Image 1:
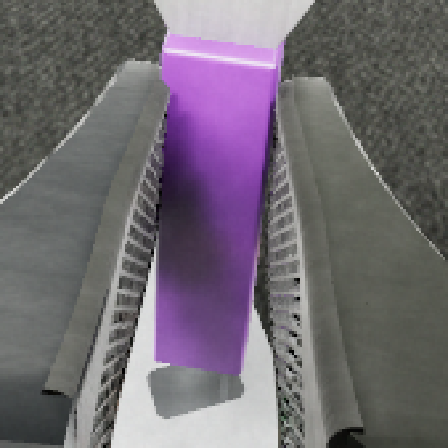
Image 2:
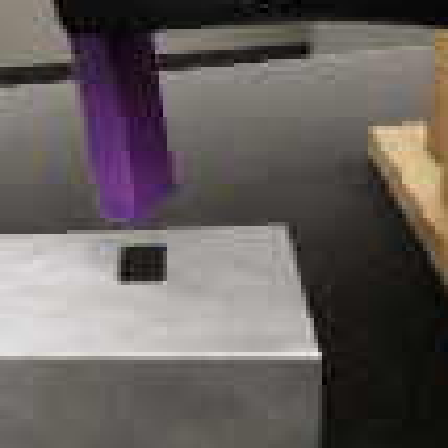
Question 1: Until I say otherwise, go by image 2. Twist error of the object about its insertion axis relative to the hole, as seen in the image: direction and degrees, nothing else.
clockwise 27°
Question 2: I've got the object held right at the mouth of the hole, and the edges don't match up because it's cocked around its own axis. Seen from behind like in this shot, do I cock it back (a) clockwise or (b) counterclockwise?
b
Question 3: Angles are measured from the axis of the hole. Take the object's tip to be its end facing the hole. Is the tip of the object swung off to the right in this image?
Yes.
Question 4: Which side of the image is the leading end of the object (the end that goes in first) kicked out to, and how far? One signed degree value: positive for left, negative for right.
-4°
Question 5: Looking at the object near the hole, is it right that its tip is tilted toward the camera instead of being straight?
Yes
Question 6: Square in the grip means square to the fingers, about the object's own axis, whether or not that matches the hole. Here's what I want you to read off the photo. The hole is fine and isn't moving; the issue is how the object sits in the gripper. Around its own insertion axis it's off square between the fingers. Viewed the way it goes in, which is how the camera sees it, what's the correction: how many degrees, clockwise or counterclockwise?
6 degrees counterclockwise
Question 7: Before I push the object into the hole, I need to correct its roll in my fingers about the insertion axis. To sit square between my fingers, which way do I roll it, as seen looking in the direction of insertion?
Counterclockwise
